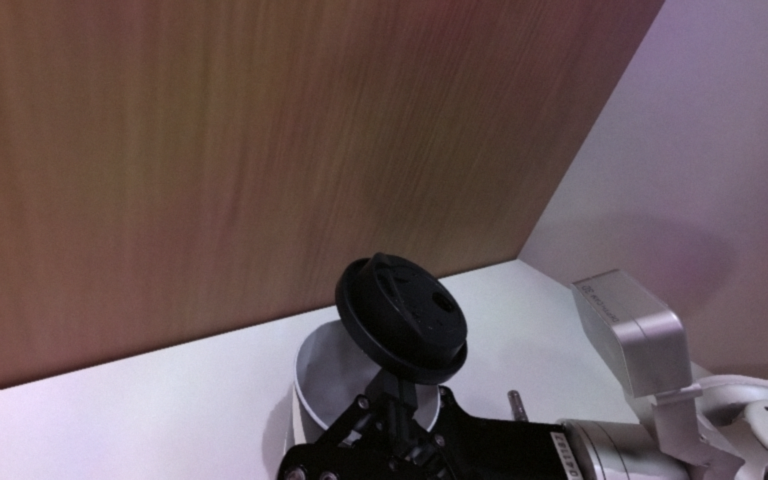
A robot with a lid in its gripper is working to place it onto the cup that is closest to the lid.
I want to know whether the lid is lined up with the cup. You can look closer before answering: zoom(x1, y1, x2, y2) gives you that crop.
zoom(270, 140, 610, 480)
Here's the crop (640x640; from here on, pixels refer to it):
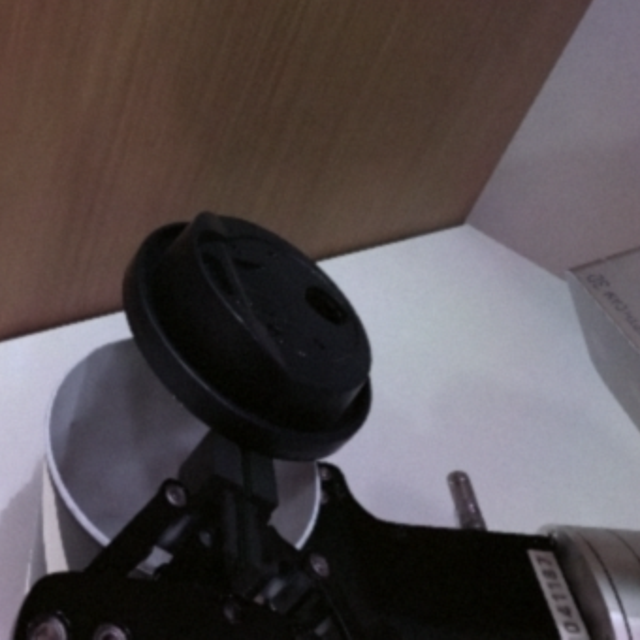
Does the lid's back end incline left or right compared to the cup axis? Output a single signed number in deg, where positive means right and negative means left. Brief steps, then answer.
Lower end at [244, 332]
20 mm back along its center line: [278, 290]
If it were straight, that would be at [266, 283]
The difference has a component of 13.5 px right
At about 3.19 px/mm, that's 13.5 / 3.19 = 4.2 mm
Its back end leans asin(4.2 / 20) = 12° that way, so its lower end points left
Answer: 12
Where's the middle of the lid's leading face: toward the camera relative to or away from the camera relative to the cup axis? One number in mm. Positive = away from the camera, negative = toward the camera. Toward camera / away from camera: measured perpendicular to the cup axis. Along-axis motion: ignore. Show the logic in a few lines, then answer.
Lower end at [244, 332], cup at [188, 432]
Gap along the axis ≈ 26.5 mm
Pushed straight on, it lands at [217, 390]
Its miss has a component of 50.5 px away from the camera
Scale that way ≈ 2.16 px/mm
Offset = 50.5 / 2.16 = 23.4 mm
Answer: 23.4
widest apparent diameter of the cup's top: 295 px
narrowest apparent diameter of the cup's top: 225 px
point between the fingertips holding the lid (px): [225, 449]
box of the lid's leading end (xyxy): [122, 238, 355, 462]
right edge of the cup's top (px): [321, 502]
